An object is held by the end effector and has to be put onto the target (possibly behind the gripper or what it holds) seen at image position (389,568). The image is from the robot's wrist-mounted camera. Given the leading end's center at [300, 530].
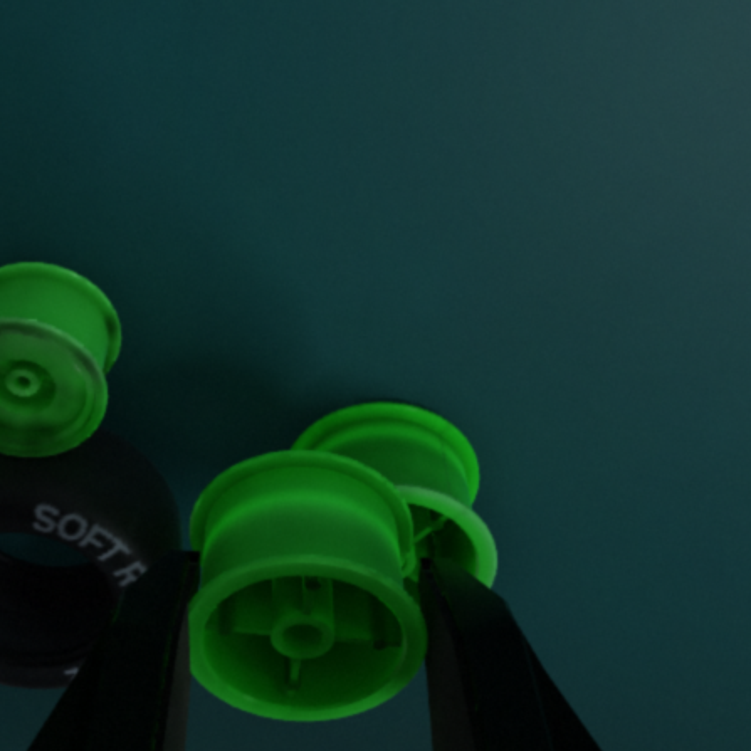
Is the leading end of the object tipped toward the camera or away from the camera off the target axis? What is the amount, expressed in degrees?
2° toward
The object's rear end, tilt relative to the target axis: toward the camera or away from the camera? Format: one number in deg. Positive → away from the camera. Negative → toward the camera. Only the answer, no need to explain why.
2
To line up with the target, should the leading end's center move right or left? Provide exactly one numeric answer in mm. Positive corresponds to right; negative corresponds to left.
13
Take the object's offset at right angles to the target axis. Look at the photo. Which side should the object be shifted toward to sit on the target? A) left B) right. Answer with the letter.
B
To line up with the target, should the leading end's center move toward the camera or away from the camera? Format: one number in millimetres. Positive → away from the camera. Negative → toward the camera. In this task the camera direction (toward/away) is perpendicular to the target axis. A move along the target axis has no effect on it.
11
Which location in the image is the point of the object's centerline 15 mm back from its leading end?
[302, 612]
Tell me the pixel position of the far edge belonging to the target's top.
[391, 642]
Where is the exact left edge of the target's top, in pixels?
[280, 571]
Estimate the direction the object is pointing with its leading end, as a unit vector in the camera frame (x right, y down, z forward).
[0.03, -0.51, 0.86]
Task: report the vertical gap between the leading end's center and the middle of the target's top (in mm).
2
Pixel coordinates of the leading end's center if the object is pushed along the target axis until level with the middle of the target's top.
[300, 520]
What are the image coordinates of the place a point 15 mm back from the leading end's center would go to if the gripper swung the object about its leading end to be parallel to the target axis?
[301, 609]
